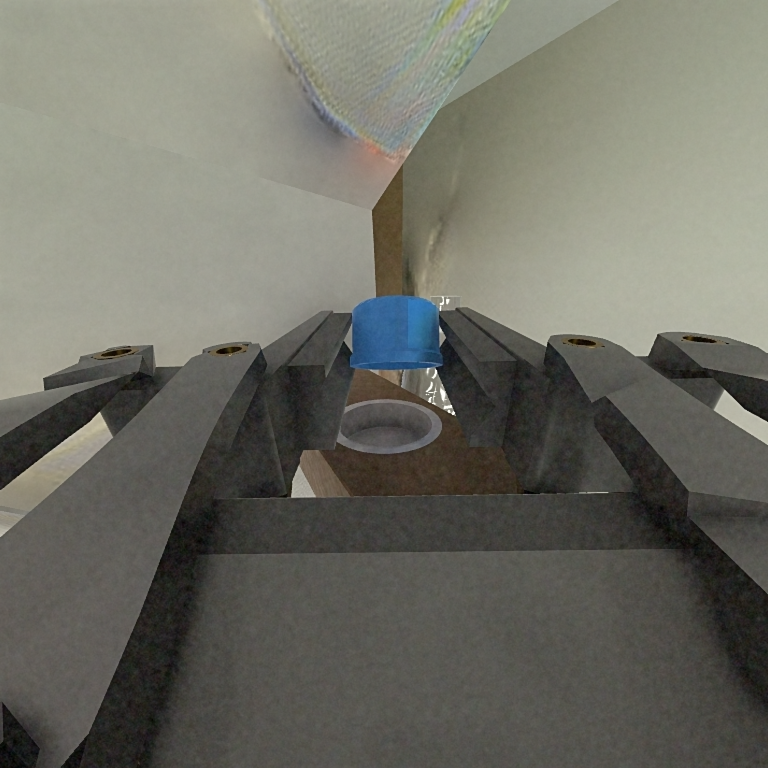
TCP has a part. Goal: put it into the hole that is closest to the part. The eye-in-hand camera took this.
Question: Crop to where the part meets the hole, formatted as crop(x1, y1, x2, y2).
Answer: crop(280, 300, 540, 560)
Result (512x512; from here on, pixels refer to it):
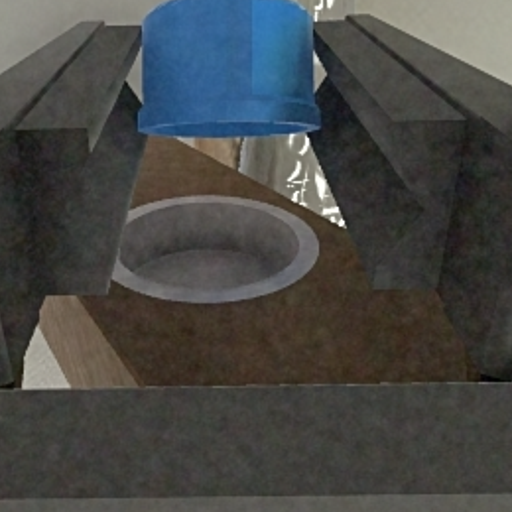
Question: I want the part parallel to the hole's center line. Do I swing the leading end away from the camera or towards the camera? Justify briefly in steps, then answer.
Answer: If it were straight, the part would be seen about 73° from end-on
It's seen about 95° from end-on
Its back end leans 95 - 73 = 22° away from the camera, so its leading end points towards the camera
So: Away
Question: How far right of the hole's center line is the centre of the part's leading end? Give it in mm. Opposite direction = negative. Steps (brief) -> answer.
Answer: Leading end at [228, 130], hole at [206, 239]
Gap along the axis ≈ 24.3 mm
Pushed straight in, it lands at [227, 249]
Its miss has a component of 21.2 px right
Scale that way ≈ 4.99 px/mm
Offset = 21.2 / 4.99 = 4.2 mm
So: 4.2
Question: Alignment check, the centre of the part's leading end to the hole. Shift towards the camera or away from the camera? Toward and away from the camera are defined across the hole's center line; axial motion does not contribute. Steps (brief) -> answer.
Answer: Leading end at [228, 130], hole at [206, 239]
Gap along the axis ≈ 24.3 mm
Pushed straight in, it lands at [227, 249]
Its miss has a component of 9.7 px towards the camera
Scale that way ≈ 2.38 px/mm
Offset = 9.7 / 2.38 = 4.1 mm
So: Away
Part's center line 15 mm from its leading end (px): [227, 48]
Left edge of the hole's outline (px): [115, 239]
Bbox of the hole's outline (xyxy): [114, 202, 299, 289]
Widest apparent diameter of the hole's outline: 185 px
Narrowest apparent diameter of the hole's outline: 87 px
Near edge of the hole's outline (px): [204, 289]
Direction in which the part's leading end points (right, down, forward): [0.01, 1.00, -0.03]
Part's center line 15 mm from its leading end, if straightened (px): [228, 47]
